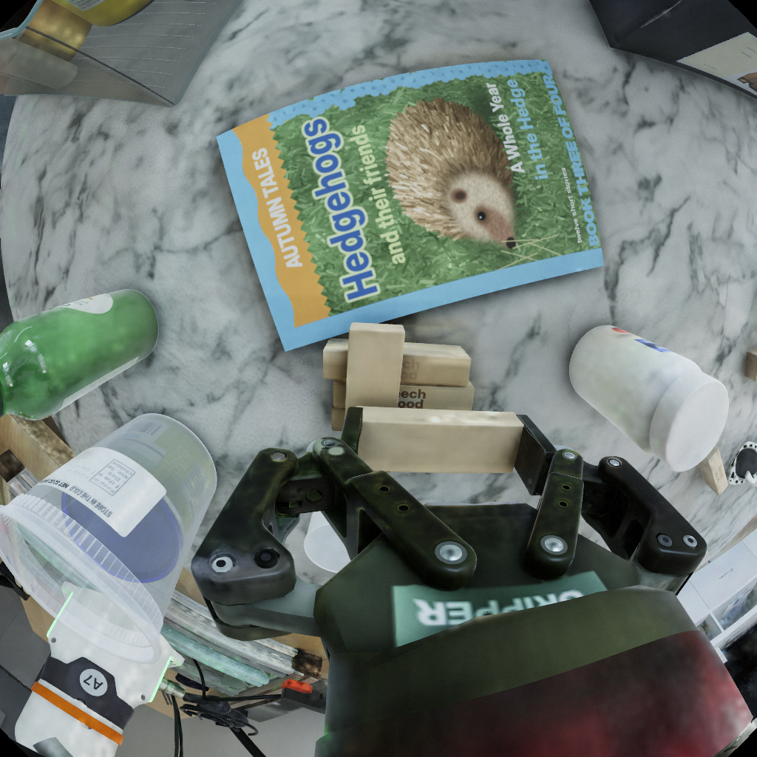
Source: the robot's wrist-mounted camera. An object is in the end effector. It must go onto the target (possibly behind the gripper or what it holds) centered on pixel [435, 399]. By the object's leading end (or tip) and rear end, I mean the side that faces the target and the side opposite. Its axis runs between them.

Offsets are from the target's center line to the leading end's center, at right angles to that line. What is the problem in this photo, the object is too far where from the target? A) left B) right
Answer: A

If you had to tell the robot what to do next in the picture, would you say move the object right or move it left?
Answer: I'd say move it right.

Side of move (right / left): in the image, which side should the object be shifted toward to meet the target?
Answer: Right

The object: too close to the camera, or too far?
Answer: Too far

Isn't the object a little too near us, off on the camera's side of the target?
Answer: No
